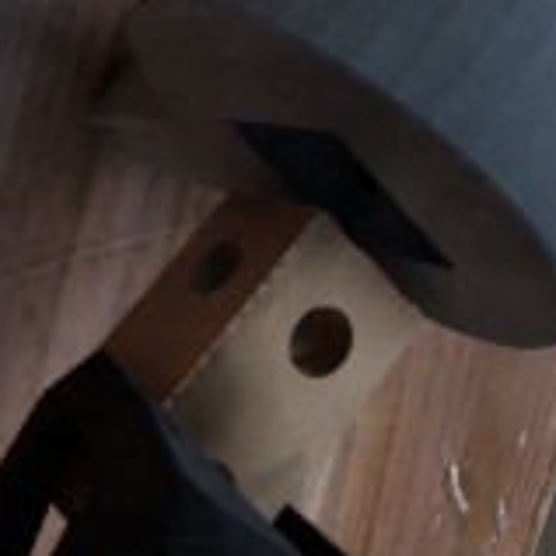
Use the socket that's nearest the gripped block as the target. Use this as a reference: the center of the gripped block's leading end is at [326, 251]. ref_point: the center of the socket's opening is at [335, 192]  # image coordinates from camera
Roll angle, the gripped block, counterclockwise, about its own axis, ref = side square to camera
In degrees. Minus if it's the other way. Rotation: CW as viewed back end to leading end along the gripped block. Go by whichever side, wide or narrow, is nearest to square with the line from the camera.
-33
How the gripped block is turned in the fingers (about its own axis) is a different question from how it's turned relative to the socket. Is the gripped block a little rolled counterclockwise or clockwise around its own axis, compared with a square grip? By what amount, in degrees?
1° clockwise
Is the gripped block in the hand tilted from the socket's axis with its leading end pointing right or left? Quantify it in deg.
0°
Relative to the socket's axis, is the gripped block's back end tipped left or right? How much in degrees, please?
0°
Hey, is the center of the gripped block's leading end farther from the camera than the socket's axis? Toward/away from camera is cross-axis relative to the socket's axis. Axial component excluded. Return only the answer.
yes
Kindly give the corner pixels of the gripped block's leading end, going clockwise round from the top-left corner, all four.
[231, 186], [325, 207], [428, 318], [328, 285]
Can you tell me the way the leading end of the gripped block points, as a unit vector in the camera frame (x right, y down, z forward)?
[0.61, -0.70, 0.38]
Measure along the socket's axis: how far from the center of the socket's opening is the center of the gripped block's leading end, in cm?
0.30 cm
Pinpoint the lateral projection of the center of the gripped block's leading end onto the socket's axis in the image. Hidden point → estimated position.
[324, 208]
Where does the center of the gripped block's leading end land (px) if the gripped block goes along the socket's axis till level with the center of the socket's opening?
[337, 237]
